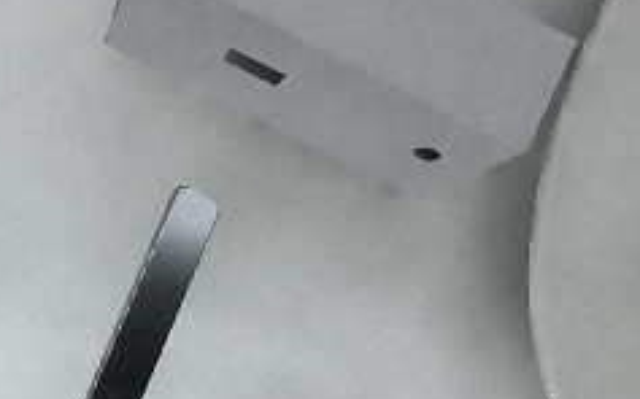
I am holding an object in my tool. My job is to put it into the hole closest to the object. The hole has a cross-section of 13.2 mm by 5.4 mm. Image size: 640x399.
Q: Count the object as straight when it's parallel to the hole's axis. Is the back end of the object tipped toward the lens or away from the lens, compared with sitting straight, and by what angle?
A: Toward the lens, 3°

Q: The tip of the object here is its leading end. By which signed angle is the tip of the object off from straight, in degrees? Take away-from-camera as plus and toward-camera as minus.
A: +3°

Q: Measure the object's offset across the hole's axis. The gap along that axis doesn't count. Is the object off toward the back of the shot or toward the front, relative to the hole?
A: Toward the back

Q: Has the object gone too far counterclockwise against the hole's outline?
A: No

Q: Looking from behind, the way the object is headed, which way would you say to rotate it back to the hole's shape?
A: Counterclockwise.

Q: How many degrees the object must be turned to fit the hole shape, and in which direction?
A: 11° counterclockwise
